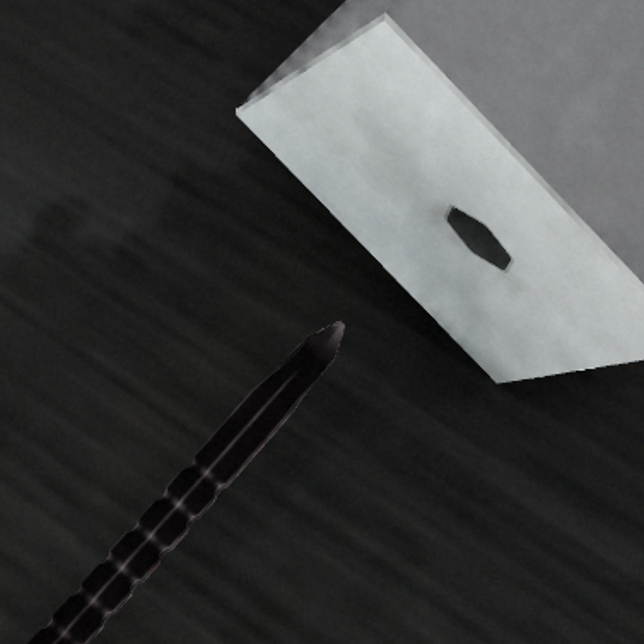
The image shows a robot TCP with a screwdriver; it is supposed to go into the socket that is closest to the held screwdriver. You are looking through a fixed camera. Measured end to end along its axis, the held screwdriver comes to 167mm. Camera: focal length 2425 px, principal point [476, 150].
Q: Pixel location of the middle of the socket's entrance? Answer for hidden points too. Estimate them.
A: [478, 238]
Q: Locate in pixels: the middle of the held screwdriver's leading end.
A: [342, 323]
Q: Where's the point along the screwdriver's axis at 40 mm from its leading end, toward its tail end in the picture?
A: [127, 565]
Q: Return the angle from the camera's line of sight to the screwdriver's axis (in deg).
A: 79°
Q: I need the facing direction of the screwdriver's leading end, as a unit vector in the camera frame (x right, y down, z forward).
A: [0.64, -0.72, 0.28]
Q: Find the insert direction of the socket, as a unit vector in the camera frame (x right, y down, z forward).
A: [0.65, -0.68, 0.35]
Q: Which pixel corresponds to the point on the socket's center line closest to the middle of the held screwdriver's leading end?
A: [365, 360]
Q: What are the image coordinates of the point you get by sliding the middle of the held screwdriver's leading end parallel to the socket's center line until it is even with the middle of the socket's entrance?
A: [458, 200]
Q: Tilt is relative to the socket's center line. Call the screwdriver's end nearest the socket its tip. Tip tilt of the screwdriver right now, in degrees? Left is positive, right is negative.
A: +2°
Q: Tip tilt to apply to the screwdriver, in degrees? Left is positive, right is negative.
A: -2°
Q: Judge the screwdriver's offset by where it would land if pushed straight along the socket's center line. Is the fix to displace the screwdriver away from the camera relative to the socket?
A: Yes
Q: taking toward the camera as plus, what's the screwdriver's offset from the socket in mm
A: +5.7 mm
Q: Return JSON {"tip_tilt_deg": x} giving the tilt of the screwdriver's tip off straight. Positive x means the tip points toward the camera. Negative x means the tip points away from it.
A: {"tip_tilt_deg": 4}
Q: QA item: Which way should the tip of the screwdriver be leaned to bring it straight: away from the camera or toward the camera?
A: The tip should be leaned 4° away from the camera.
